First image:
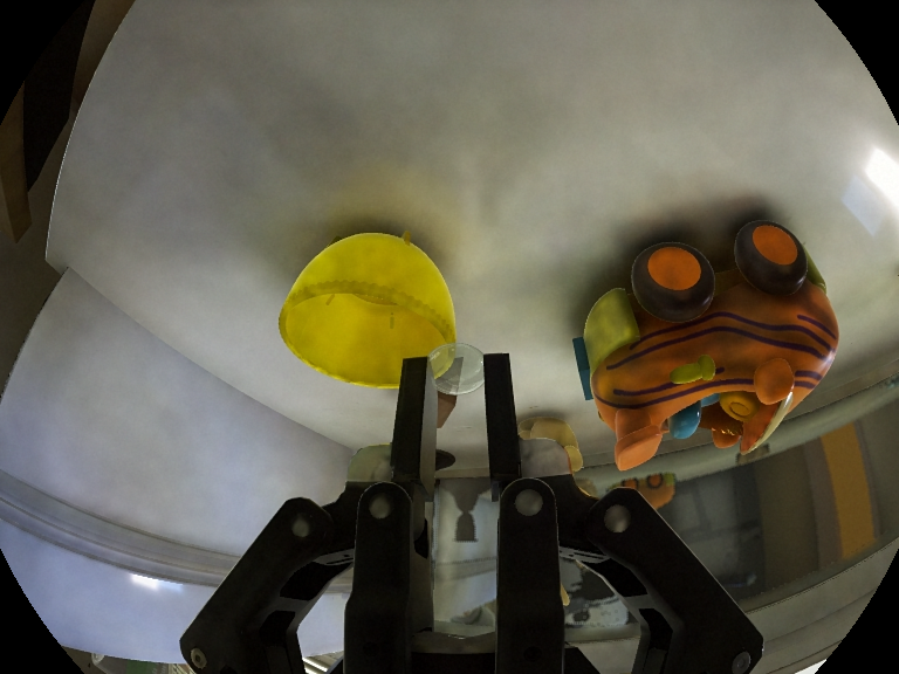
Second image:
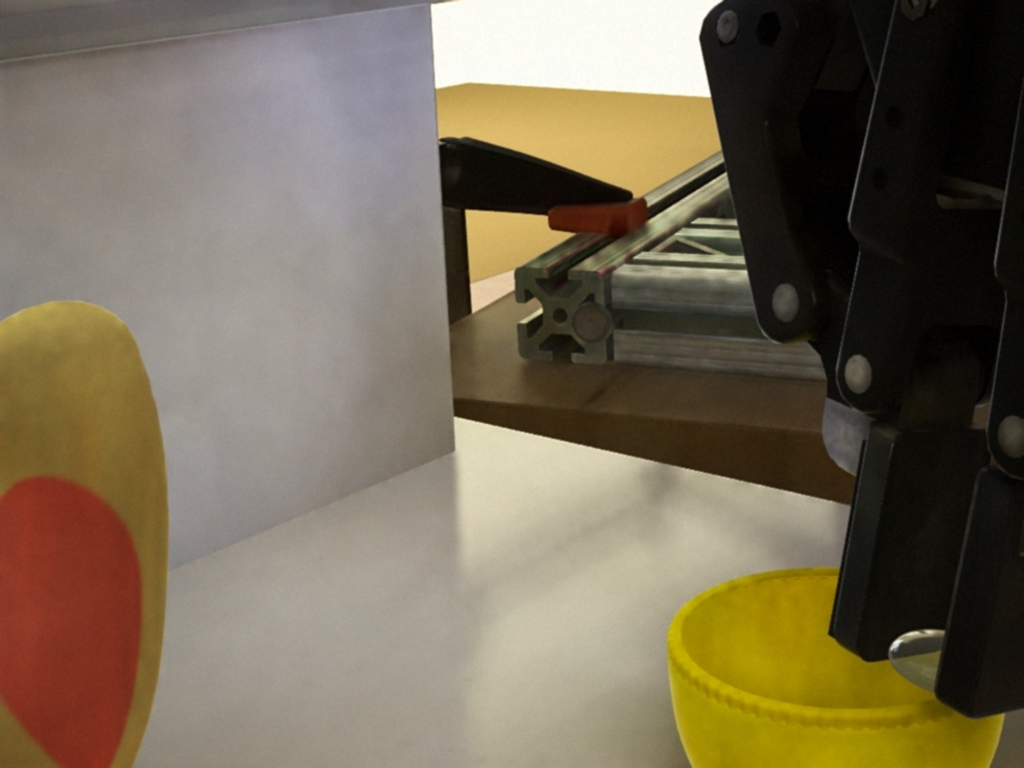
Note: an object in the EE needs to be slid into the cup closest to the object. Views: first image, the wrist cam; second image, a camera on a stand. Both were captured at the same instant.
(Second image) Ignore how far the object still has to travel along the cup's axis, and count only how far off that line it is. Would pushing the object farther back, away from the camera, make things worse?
No
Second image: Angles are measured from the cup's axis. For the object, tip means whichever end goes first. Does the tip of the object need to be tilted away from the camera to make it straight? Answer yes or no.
yes
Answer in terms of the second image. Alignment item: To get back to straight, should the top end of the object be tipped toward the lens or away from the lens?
The top end should be tipped 9.4° toward the lens.
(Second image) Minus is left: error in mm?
18.1 mm
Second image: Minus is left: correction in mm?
-18.1 mm
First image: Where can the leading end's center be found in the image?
(456, 364)
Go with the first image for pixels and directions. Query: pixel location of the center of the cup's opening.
(364, 349)
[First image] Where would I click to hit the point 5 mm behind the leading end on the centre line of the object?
(456, 375)
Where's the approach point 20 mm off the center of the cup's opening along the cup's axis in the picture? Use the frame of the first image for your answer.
(353, 407)
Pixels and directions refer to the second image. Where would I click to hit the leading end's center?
(948, 683)
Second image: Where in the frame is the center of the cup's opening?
(835, 633)
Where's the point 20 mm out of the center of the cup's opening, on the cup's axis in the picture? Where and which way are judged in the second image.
(837, 525)
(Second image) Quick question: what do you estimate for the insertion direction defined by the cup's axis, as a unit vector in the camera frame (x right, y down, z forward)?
[0.04, 0.95, 0.30]
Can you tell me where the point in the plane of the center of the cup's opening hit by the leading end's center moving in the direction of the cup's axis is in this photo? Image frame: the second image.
(947, 704)
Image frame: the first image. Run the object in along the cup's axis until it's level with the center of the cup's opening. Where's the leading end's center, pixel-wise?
(457, 353)
